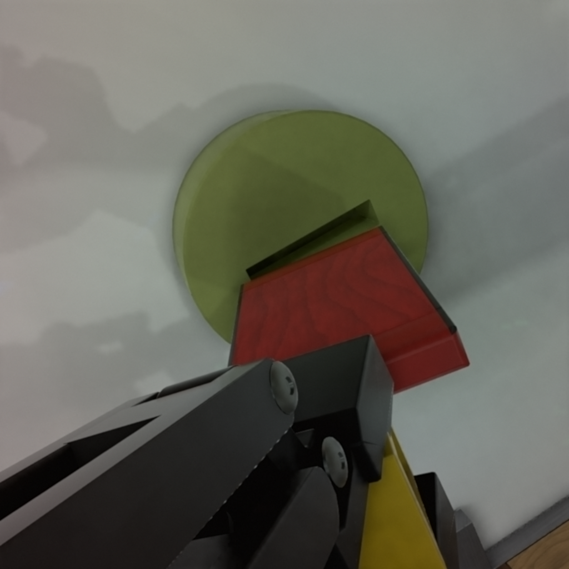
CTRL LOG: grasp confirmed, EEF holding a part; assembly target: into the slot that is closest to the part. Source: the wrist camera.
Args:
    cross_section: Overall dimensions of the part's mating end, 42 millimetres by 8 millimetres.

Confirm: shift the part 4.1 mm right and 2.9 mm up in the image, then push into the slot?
No. Tilt the part's rear end 16° right and 3° up in the image, pivoting on its leading end. Then make that move, and slide it straight in.
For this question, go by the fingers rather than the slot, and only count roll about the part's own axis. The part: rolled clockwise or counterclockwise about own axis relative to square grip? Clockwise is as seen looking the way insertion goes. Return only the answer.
Clockwise
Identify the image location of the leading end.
(315, 267)
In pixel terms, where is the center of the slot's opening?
(314, 246)
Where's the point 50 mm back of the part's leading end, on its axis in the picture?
(332, 348)
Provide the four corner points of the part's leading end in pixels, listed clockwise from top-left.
(240, 284), (381, 223), (391, 250), (252, 308)
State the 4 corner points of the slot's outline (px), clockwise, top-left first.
(245, 269), (369, 198), (379, 223), (258, 294)
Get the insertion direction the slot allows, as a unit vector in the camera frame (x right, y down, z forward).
[-0.30, -0.28, 0.91]
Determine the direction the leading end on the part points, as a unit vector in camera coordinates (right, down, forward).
[-0.02, -0.34, 0.94]
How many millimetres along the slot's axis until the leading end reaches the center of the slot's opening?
12.1 mm
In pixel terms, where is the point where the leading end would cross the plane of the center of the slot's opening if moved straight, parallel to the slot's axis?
(301, 256)
